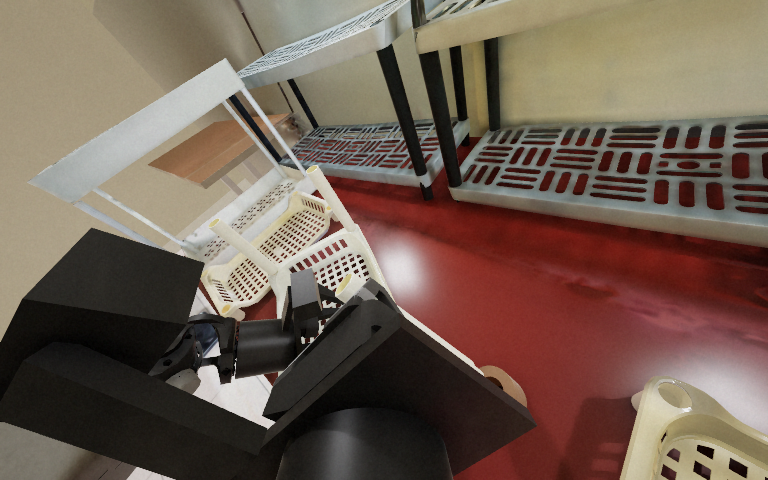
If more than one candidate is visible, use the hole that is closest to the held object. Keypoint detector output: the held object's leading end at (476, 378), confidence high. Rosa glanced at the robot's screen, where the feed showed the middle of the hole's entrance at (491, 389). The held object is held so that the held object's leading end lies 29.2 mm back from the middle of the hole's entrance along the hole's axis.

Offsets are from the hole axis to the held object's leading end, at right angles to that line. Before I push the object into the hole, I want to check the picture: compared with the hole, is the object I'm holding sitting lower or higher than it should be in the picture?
higher
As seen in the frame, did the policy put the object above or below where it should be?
Above
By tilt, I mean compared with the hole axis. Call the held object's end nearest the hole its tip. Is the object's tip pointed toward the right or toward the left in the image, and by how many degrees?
Toward the right, 13°
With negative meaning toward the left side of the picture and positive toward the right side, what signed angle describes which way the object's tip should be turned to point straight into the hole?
-13°
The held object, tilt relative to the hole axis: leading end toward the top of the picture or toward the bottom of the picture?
Down
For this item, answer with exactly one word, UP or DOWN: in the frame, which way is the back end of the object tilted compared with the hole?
UP
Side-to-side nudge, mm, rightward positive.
1.9 mm
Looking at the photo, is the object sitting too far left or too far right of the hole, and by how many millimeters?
Too far left, 1.9 mm
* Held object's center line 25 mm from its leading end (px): (457, 364)
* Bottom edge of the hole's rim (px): (495, 402)
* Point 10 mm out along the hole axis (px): (487, 386)
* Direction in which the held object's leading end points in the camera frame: [0.74, 0.61, 0.27]
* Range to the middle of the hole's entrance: 27.4 cm
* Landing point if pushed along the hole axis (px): (488, 387)
